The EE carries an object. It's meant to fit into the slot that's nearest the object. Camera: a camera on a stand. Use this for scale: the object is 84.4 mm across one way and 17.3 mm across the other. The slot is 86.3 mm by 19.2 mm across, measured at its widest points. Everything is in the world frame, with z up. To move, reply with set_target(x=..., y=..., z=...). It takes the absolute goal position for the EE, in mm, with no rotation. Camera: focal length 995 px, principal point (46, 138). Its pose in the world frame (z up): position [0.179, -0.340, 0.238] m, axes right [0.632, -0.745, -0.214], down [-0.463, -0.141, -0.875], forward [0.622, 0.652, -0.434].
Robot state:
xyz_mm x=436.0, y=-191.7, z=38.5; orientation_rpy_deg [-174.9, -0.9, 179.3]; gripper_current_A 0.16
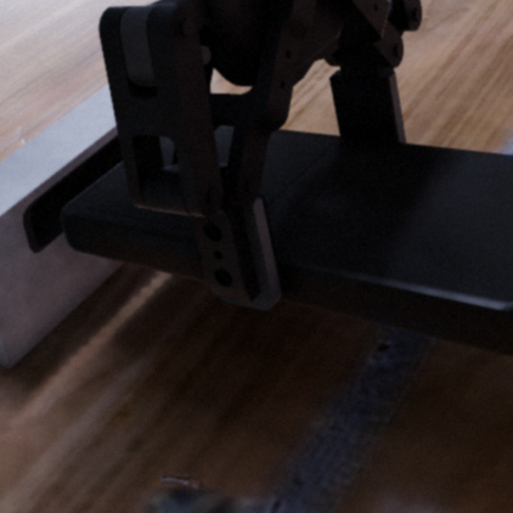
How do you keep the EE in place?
set_target(x=436.0, y=-191.7, z=38.5)
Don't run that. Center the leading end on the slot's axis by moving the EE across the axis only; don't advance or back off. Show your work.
Now at x=436.0, y=-191.7, z=38.5
Move by x=-0.3, y=0.0, z=0.2
x: 436.0 - 0.3 = 435.7
y: -191.7 + 0.0 = -191.7
z: 38.5 + 0.2 = 38.7
=> set_target(x=435.7, y=-191.7, z=38.7)
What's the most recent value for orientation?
[-174.9, -0.9, 179.3]
